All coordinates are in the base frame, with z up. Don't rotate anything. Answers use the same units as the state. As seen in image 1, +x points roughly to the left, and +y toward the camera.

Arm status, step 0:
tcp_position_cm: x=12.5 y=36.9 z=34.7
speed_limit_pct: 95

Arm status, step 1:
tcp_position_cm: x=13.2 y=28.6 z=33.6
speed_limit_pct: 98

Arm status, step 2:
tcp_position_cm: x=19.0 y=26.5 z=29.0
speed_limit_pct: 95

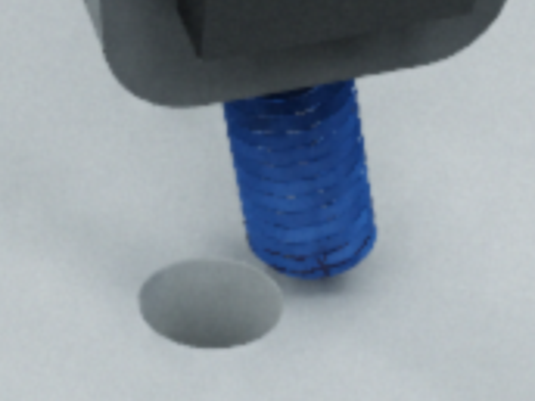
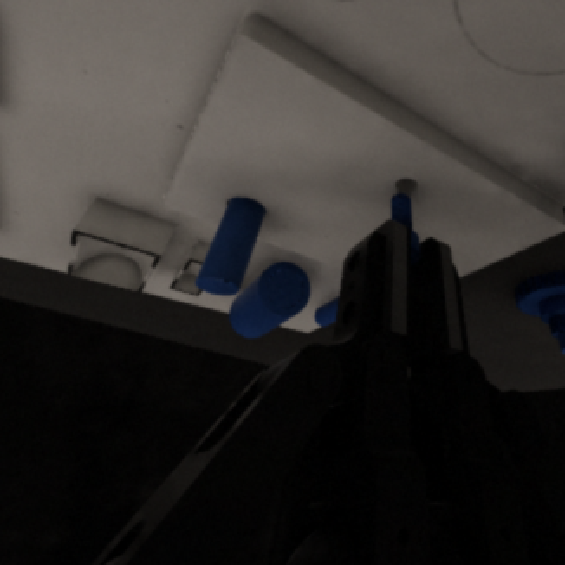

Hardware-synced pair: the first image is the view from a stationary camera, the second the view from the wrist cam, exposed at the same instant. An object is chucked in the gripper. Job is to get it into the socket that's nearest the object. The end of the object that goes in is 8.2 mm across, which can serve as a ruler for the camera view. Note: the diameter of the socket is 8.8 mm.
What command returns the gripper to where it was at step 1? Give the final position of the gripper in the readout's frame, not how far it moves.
x=13.2 y=28.6 z=33.6
